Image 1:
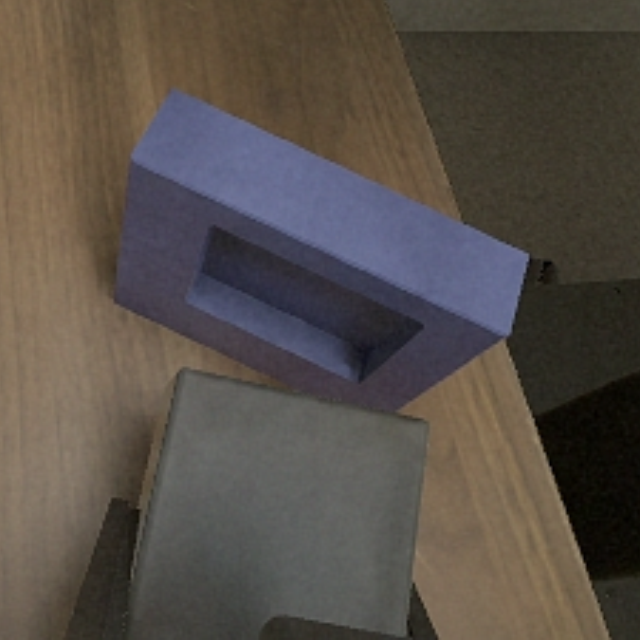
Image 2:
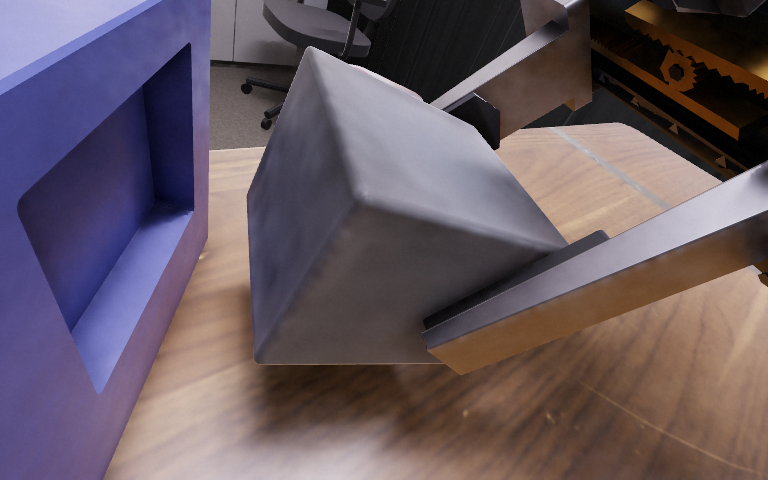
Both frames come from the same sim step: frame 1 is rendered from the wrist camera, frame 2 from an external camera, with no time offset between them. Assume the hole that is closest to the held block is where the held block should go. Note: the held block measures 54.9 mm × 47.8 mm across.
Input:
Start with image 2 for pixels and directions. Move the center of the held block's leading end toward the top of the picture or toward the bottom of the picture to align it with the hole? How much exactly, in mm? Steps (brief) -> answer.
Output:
Leading end at (280, 195), hole at (147, 208)
Gap along the axis ≈ 24.5 mm
Pushed straight in, it lands at (156, 167)
Its miss has a component of 42.4 px toward the top of the picture
Scale that way ≈ 4.99 px/mm
Offset = 42.4 / 4.99 = 8.5 mm
Answer: Down, 8.5 mm
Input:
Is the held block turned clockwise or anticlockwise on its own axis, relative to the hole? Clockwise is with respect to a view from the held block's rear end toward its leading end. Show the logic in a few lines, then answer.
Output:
Across its leading end, its midline runs from (247, 265) to (327, 98)
Matched to the hole, that would run from (247, 263) to (327, 100)
So it's rolled about 2° clockwise
Answer: Clockwise
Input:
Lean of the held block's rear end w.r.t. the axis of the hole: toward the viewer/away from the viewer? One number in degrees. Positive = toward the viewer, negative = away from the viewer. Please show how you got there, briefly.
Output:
If it were straight, the held block would be seen about 88° from end-on
It's seen about 106° from end-on
Its rear end leans 106 - 88 = 18° away from the viewer, so its leading end points toward the viewer
Answer: -18
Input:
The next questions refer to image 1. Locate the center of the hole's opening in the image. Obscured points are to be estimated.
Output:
(292, 312)
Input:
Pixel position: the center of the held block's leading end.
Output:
(284, 399)
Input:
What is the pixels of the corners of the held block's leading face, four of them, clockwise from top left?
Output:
(179, 365), (433, 420), (364, 425), (165, 382)
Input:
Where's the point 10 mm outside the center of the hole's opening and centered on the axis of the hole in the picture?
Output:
(278, 345)
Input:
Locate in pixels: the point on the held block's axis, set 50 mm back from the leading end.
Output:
(244, 628)
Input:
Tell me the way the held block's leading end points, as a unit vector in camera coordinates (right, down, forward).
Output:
[0.19, -0.94, 0.29]
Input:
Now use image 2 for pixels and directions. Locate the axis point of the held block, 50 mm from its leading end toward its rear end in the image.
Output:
(448, 237)
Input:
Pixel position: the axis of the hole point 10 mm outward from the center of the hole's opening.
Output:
(201, 219)
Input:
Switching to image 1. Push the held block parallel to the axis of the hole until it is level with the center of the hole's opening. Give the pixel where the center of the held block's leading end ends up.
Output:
(319, 313)
